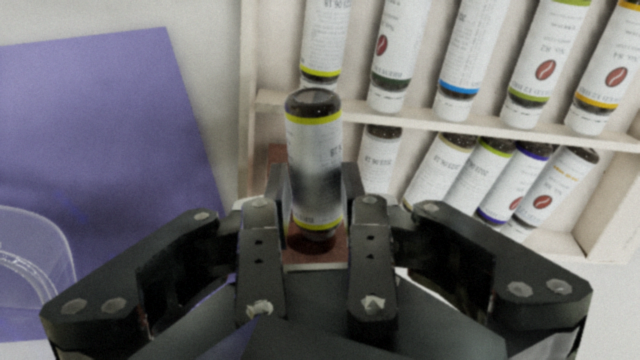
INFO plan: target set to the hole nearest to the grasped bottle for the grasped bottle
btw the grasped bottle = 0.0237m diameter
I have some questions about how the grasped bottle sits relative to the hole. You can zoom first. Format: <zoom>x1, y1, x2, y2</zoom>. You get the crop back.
<zoom>180, 40, 470, 330</zoom>
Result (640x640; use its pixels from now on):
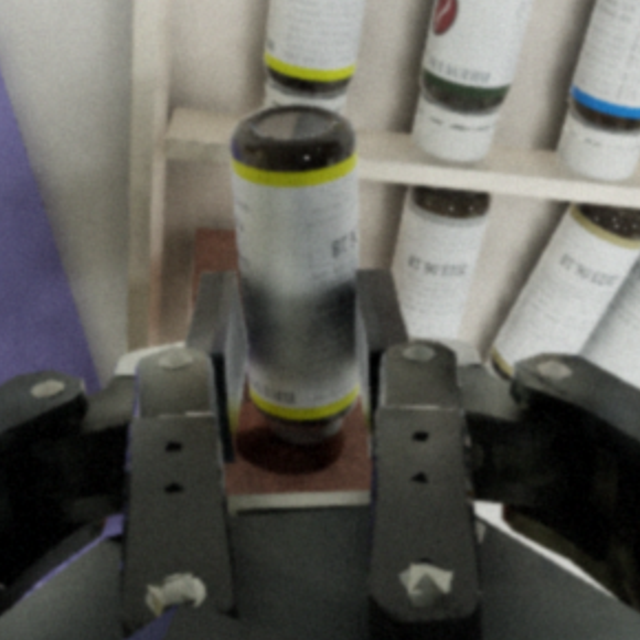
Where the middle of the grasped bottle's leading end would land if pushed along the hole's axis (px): (302, 440)

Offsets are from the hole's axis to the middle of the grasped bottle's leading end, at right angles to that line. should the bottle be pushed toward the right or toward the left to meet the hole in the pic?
toward the left

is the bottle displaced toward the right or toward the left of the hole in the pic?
toward the right
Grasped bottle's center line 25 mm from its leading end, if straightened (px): (322, 327)
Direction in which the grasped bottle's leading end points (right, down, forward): [0.03, 0.85, 0.53]

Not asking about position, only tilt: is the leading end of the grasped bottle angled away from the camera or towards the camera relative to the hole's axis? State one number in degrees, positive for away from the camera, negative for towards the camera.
-0.4

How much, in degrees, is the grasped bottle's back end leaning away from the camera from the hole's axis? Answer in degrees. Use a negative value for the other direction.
0.4
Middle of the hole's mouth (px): (286, 434)

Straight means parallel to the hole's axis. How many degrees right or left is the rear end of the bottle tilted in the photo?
10.0° left.
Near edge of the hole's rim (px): (279, 474)
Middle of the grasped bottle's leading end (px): (306, 419)
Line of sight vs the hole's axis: 49.3°
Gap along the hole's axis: 6.0 mm
